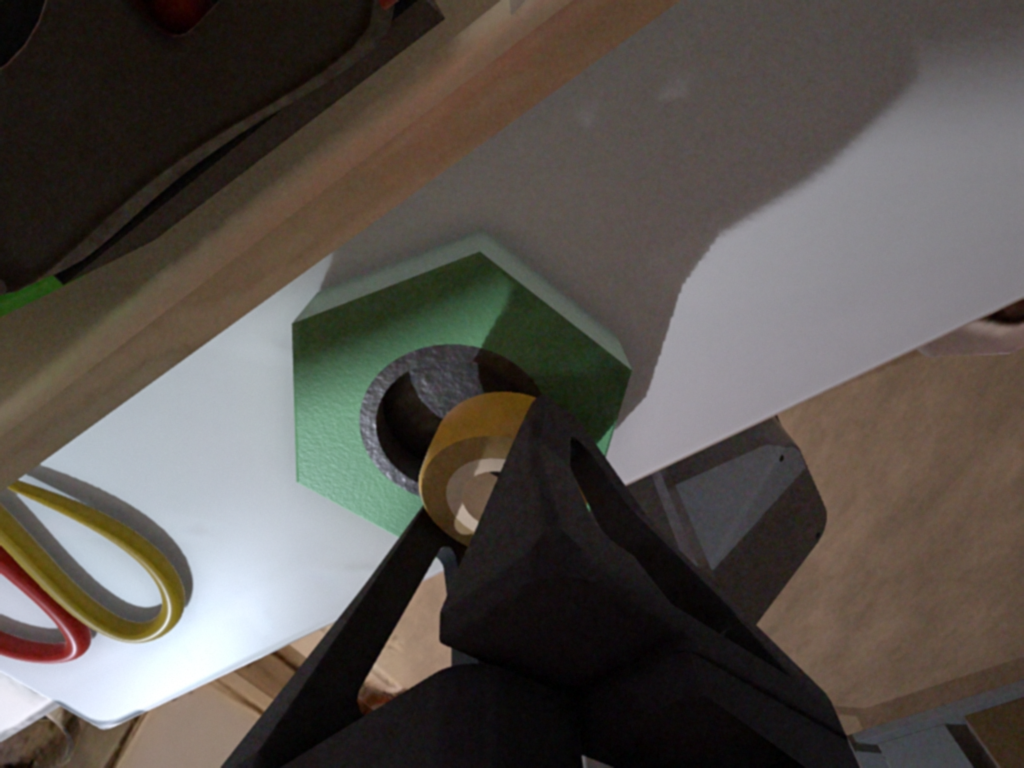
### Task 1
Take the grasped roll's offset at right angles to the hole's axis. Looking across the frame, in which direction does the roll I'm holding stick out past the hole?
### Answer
To the right.
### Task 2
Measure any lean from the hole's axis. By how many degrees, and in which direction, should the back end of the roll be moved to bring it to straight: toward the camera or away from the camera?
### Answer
4°, toward the camera
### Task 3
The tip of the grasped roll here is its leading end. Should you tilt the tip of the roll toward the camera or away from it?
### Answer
away
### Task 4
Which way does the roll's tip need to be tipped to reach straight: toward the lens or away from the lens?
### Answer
Away from the lens, by 4°.
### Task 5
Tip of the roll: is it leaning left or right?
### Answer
Right.
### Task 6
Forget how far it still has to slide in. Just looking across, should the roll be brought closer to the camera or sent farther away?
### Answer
closer
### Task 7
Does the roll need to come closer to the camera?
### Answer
Yes.
